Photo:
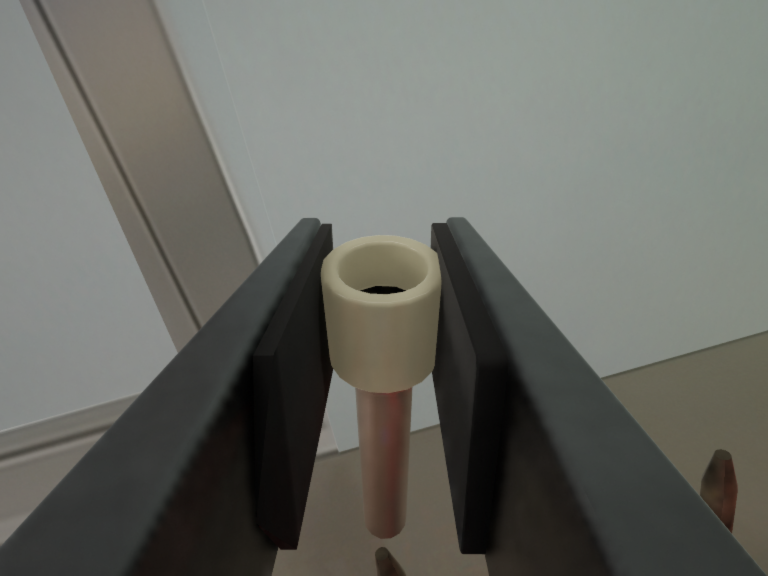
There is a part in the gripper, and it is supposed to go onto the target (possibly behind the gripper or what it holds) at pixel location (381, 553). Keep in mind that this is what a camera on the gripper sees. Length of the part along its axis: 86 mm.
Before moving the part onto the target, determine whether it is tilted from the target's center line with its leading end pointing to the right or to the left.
left

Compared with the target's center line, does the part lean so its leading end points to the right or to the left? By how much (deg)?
left, 9°

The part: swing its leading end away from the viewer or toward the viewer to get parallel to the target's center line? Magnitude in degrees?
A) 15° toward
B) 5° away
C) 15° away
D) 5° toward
A

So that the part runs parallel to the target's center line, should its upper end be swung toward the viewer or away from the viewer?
away

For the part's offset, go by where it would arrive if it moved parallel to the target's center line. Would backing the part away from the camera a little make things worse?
Yes

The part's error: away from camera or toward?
Away from the camera.
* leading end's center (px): (385, 516)
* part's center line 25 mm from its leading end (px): (384, 467)
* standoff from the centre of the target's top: 7.8 mm
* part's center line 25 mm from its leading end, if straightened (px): (363, 453)
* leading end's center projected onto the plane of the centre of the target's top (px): (391, 534)
